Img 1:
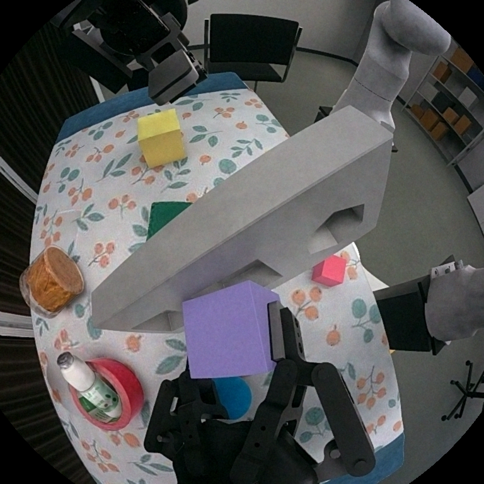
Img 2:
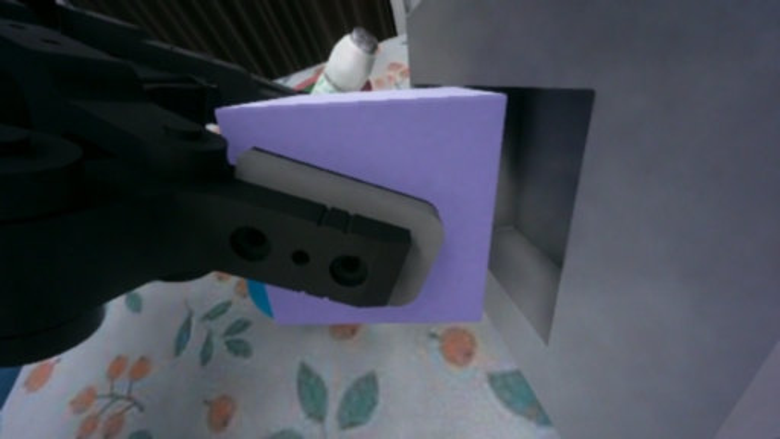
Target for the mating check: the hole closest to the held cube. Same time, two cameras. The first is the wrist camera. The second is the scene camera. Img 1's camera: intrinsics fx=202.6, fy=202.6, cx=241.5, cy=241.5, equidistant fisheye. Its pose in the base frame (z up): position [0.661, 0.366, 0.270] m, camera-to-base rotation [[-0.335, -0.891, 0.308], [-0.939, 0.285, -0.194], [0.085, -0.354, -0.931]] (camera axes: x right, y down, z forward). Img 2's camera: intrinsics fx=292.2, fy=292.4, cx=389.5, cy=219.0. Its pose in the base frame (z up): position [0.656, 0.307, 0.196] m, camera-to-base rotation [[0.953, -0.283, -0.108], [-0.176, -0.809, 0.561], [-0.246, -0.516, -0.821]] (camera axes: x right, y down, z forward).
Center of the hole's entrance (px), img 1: (240, 286)
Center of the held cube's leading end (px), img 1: (233, 298)
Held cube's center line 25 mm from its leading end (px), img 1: (239, 334)
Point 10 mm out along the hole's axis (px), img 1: (245, 299)
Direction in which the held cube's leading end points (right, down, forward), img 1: [-0.17, -0.84, 0.51]
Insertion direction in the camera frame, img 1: [-0.34, -0.79, 0.51]
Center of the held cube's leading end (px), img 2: (466, 187)
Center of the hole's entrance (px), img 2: (499, 195)
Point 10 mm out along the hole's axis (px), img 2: (461, 201)
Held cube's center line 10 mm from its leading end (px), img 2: (430, 189)
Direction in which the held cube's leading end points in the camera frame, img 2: [1.00, -0.03, -0.05]
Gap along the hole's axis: 5 mm
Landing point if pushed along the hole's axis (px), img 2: (485, 184)
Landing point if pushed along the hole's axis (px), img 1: (231, 291)
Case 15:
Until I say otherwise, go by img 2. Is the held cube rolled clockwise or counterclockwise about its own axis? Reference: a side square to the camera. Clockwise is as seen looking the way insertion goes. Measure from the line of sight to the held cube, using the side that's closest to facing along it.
Clockwise
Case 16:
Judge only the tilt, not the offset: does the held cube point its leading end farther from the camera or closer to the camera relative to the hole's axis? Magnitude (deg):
7.3 degrees closer
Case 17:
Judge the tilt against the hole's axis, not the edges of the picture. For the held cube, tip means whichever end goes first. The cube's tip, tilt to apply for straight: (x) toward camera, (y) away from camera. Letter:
y
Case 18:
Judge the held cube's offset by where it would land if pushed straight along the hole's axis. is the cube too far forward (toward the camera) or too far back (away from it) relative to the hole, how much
too far back, 8 mm
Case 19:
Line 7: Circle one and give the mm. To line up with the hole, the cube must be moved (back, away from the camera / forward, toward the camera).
Forward, toward the camera, 8 mm
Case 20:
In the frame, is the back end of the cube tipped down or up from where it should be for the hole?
up
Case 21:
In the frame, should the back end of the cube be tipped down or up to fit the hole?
down
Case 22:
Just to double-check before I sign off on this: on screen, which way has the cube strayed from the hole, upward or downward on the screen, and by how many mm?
Upward, 3 mm
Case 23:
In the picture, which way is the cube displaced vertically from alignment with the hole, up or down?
Up
